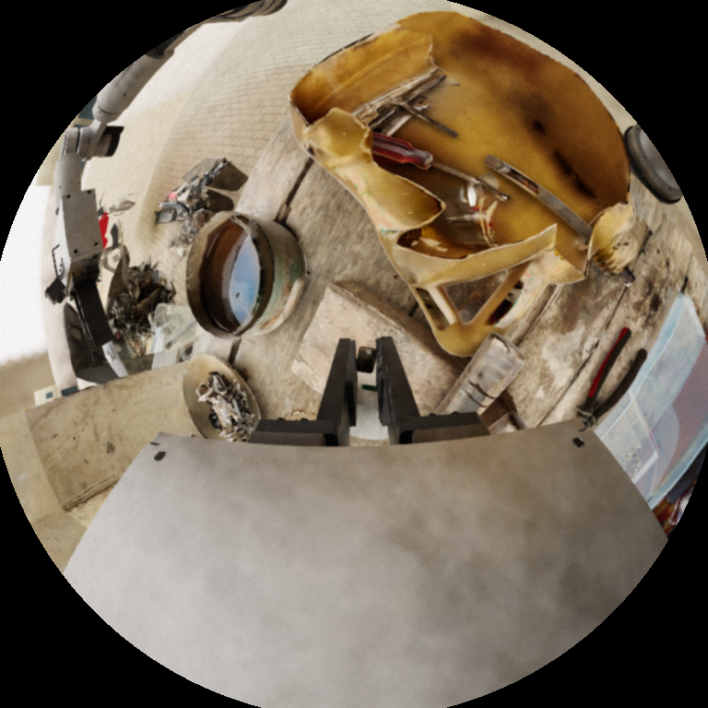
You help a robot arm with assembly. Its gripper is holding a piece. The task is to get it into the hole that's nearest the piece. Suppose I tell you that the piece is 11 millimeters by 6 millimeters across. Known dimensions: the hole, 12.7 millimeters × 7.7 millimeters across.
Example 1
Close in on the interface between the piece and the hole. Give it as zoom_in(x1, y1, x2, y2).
zoom_in(300, 310, 400, 410)
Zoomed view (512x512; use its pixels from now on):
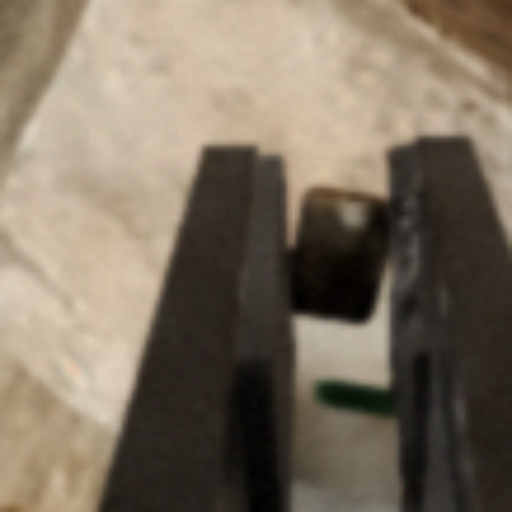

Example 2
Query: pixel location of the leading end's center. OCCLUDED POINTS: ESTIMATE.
[326, 313]

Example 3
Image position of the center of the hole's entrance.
[369, 399]

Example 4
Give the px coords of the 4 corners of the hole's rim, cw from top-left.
[319, 379], [416, 394], [421, 420], [320, 404]

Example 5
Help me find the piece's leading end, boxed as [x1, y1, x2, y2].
[282, 295, 371, 331]

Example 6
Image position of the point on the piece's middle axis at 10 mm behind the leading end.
[342, 241]

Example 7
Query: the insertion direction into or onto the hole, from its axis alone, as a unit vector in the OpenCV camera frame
[-0.16, 0.94, 0.30]

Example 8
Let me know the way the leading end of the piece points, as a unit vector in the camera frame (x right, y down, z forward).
[-0.16, 0.87, 0.47]

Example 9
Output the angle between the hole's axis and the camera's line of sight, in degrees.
66

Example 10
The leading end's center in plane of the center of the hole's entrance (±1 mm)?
no

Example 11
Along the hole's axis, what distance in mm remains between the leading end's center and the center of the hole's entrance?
11.1 mm

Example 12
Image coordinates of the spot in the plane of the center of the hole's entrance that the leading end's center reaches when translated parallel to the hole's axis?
[310, 395]

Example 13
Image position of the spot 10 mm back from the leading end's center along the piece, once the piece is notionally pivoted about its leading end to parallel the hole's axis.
[341, 235]

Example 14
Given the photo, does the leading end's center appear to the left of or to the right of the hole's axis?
left

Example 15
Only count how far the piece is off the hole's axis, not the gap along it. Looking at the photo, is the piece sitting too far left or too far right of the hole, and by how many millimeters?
Too far left, 7.3 mm

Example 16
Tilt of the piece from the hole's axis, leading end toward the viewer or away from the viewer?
away

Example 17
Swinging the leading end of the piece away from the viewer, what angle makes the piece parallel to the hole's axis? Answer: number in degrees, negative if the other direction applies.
-11

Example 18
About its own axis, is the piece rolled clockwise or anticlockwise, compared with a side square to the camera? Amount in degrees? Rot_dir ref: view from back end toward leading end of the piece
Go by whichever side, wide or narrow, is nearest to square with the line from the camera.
7 deg anticlockwise
